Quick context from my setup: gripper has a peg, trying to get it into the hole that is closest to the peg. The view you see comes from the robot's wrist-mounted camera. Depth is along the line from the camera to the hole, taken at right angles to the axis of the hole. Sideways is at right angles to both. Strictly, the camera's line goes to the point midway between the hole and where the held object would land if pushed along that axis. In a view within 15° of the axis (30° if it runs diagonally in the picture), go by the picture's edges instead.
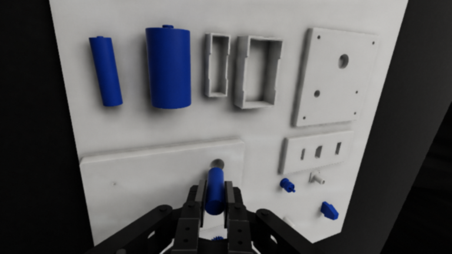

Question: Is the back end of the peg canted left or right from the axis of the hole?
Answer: Left
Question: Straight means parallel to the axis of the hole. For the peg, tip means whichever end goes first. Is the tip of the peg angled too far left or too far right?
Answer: Too far right
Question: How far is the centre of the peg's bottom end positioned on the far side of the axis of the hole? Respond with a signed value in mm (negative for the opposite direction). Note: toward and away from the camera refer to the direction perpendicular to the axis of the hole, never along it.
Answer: +0.9
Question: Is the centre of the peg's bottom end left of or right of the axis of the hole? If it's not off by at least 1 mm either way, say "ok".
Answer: Left
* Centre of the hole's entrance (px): [216, 166]
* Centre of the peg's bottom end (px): [215, 173]
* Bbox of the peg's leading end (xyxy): [207, 167, 223, 180]
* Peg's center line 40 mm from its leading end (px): [215, 200]
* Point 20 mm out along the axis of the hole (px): [224, 176]
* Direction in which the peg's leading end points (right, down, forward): [-0.03, -0.36, 0.93]
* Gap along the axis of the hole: 8.0 mm
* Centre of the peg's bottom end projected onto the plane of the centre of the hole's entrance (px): [213, 170]
